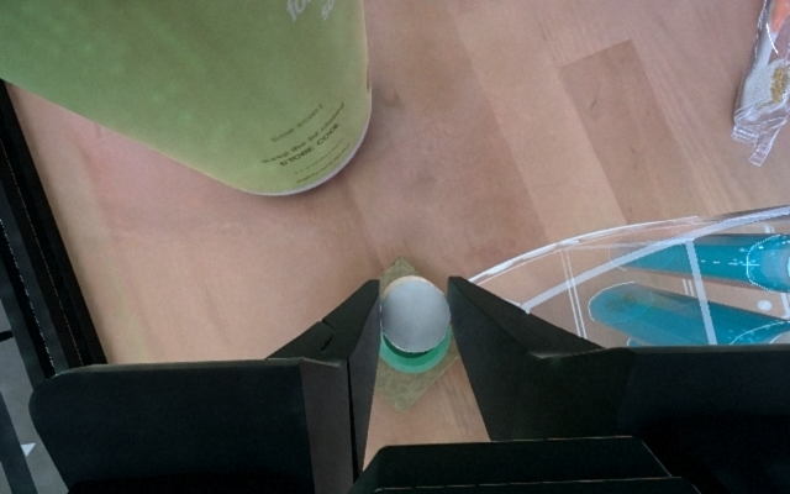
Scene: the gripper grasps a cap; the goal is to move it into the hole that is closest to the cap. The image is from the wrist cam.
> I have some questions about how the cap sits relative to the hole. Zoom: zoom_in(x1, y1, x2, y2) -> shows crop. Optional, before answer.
zoom_in(280, 200, 520, 440)
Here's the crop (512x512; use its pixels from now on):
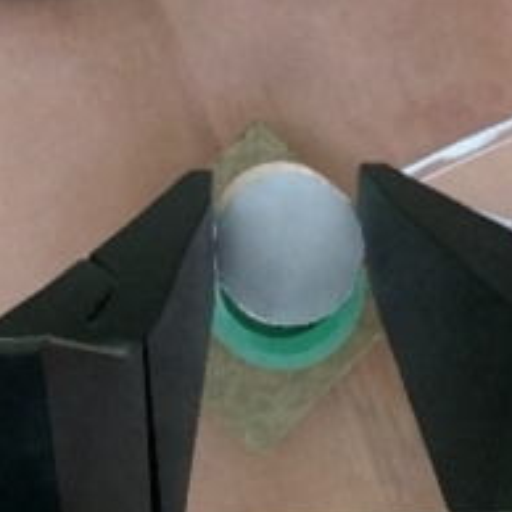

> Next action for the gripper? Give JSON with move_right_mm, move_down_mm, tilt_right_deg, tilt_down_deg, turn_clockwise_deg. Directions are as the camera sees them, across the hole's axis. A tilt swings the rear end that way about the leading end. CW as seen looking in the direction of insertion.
{"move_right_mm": 2.7, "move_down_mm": 16.0, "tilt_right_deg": 0, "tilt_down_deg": 0, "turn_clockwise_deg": 0}
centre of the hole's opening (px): (283,286)
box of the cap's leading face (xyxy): [212, 162, 347, 298]
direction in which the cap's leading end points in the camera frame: [-0.02, 0.05, 1.00]
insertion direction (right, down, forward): [-0.02, 0.04, 1.00]
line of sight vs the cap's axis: 9°
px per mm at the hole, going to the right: 4.7

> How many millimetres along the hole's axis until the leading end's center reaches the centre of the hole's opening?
Unclear from nearly end-on: about 23 to 39 mm. A side view would settle it.
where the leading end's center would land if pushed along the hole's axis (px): (270,210)
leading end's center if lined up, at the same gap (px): (296,325)
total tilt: 0°
